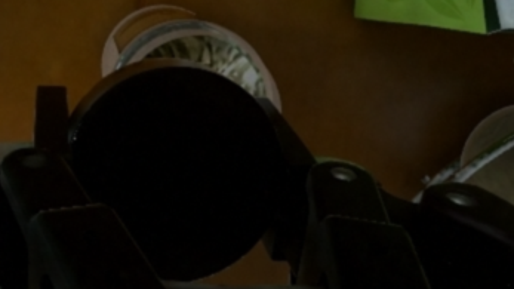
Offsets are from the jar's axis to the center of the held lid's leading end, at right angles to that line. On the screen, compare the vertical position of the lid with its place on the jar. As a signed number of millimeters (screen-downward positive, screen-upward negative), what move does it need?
-5 mm
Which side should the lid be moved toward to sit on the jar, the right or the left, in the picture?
right
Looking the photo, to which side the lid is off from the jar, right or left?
Left
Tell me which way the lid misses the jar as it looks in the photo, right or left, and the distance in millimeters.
Left, 11 millimeters
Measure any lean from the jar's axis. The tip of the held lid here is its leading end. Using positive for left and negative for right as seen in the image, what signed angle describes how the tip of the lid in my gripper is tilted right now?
5.6°
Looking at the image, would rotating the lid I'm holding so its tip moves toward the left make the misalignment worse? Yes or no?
Yes
